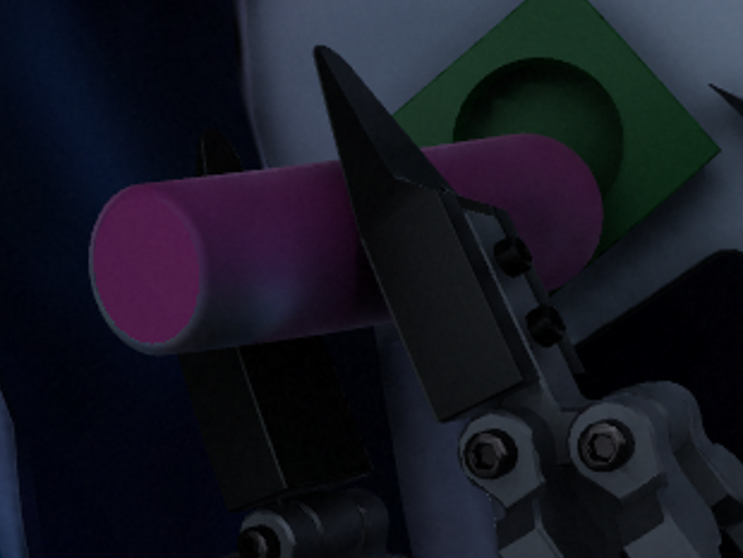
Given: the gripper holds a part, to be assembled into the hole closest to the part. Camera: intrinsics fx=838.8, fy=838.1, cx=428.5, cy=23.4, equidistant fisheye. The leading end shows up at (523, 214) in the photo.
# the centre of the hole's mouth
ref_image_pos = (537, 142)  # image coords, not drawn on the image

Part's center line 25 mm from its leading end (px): (486, 221)
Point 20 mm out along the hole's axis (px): (528, 137)
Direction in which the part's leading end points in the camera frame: [0.42, 0.15, 0.89]
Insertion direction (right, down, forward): [0.23, 0.20, 0.95]

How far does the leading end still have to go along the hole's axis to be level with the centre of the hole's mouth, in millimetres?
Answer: Hard to tell from nearly end-on: probably 3 to 25 mm. A side view would help.
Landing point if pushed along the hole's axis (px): (527, 213)

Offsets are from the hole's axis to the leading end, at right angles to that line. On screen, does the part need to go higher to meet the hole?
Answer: Yes

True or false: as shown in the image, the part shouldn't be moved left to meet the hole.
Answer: True

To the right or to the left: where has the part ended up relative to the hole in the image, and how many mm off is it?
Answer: To the left, 2.7 mm

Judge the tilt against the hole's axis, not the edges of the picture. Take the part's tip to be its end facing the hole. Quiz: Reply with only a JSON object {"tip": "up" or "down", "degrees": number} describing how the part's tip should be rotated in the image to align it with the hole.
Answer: {"tip": "down", "degrees": 2}

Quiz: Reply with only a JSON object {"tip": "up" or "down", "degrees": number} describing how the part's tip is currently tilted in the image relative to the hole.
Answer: {"tip": "up", "degrees": 2}

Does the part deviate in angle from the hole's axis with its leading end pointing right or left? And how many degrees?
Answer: 12 degrees right

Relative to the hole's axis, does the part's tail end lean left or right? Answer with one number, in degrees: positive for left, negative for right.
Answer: 12
